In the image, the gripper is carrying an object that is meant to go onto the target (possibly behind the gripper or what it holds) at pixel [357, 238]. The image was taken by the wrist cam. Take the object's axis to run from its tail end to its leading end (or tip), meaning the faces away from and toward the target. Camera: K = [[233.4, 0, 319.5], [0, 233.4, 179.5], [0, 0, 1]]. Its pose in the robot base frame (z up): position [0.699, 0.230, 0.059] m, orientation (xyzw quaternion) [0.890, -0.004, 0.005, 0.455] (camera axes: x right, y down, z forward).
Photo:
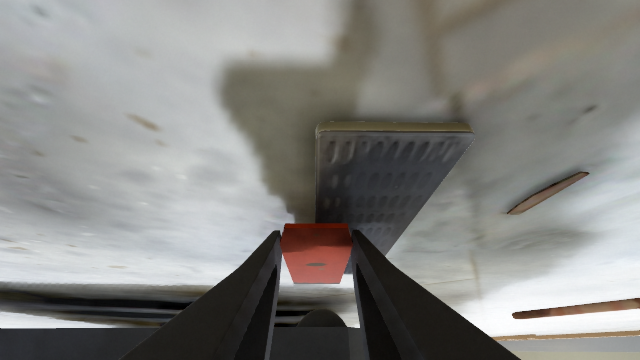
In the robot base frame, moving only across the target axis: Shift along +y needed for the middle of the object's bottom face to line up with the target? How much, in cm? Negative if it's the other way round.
0.41
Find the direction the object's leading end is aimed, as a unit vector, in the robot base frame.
[0.01, 0.01, -1.00]
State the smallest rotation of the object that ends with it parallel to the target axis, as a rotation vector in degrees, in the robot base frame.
[-1, 1, 0]
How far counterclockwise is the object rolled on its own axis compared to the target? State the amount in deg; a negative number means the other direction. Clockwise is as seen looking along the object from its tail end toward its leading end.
0.7
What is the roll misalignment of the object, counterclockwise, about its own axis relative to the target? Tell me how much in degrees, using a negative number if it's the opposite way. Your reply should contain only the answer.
0.7
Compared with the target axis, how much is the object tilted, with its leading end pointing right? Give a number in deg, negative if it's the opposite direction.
0.6
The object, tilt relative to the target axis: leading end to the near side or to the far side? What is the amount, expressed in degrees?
Near side, 0.5°
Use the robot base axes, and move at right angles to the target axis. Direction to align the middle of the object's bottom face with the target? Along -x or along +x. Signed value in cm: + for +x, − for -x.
2.42
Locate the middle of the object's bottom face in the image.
x=316, y=261
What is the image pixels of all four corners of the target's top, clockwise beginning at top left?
x=314, y=130, x=482, y=132, x=371, y=274, x=314, y=274
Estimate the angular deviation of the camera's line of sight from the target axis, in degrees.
68.5°
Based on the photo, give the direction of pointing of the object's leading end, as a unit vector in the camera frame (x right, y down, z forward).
[0.00, -0.82, 0.58]
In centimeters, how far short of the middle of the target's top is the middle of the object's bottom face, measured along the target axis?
1.23 cm
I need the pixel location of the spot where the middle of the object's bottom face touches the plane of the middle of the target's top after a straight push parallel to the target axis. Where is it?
x=316, y=241
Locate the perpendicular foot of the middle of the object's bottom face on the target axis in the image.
x=359, y=259
